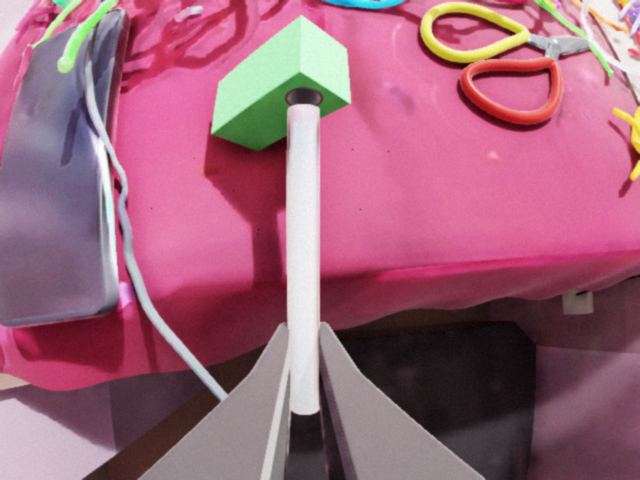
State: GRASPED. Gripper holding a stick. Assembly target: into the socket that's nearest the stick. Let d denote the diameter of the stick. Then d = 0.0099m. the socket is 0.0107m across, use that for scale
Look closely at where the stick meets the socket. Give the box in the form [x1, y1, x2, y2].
[260, 50, 430, 220]
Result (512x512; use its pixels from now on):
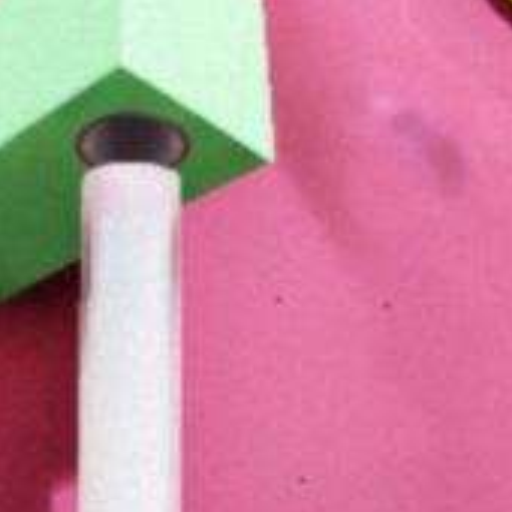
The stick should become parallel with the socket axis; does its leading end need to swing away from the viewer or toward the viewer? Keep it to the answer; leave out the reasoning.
Away
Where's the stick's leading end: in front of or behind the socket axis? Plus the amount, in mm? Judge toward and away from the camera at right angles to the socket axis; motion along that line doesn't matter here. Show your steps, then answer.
Leading end at (131, 179), socket at (132, 146)
Gap along the axis ≈ 5.6 mm
Pushed straight in, it lands at (131, 137)
Its miss has a component of 9.3 px toward the viewer
Scale that way ≈ 5.38 px/mm
Offset = 9.3 / 5.38 = 1.7 mm
Answer: In front, 1.7 mm
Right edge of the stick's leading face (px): (179, 179)
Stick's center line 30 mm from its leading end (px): (129, 465)
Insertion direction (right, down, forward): [-0.01, -0.98, 0.20]
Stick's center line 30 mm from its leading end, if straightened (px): (129, 450)
